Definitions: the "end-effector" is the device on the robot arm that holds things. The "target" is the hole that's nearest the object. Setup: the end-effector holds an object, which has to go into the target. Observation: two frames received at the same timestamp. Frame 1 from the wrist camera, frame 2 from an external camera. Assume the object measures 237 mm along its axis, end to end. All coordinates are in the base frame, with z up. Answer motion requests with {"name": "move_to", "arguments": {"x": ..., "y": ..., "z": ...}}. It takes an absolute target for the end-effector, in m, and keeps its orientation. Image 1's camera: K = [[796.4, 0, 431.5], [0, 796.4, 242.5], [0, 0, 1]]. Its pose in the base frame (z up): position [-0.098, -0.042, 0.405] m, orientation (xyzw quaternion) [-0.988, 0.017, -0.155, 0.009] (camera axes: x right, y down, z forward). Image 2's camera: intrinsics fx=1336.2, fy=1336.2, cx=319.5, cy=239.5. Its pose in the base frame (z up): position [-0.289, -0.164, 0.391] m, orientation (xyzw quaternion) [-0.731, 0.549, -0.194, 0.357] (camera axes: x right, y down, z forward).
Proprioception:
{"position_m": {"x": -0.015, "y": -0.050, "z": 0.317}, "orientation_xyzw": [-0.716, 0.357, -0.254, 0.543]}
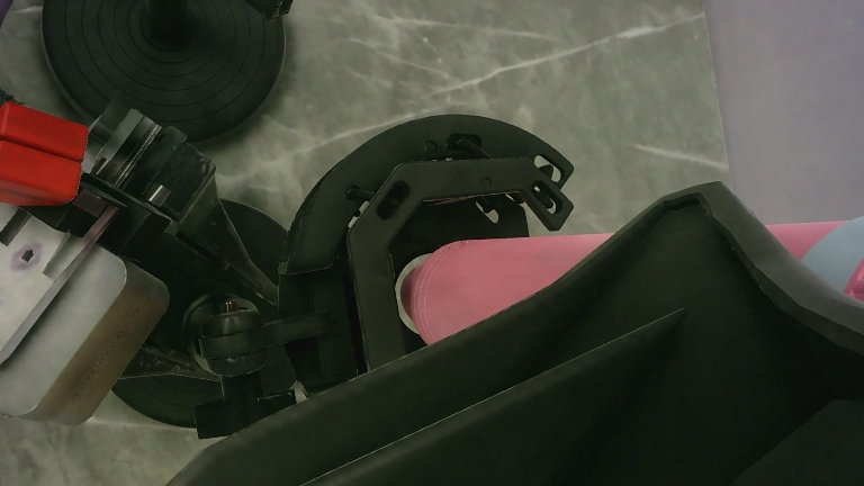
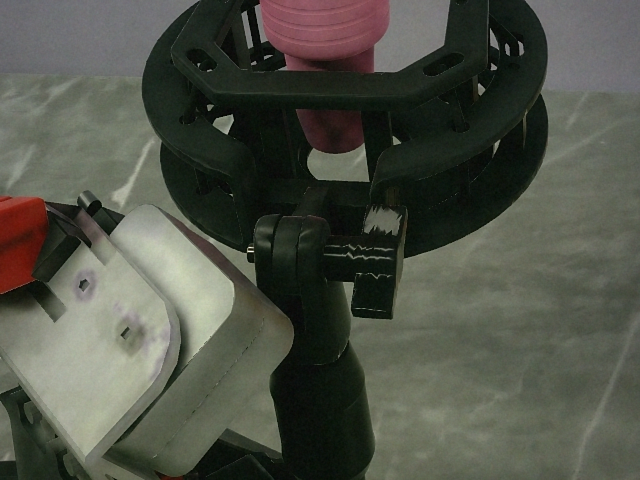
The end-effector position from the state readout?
{"x": -0.015, "y": -0.050, "z": 0.317}
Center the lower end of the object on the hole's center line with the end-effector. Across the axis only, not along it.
{"name": "move_to", "arguments": {"x": -0.008, "y": -0.051, "z": 0.317}}
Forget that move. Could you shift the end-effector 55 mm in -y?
{"name": "move_to", "arguments": {"x": -0.015, "y": -0.105, "z": 0.317}}
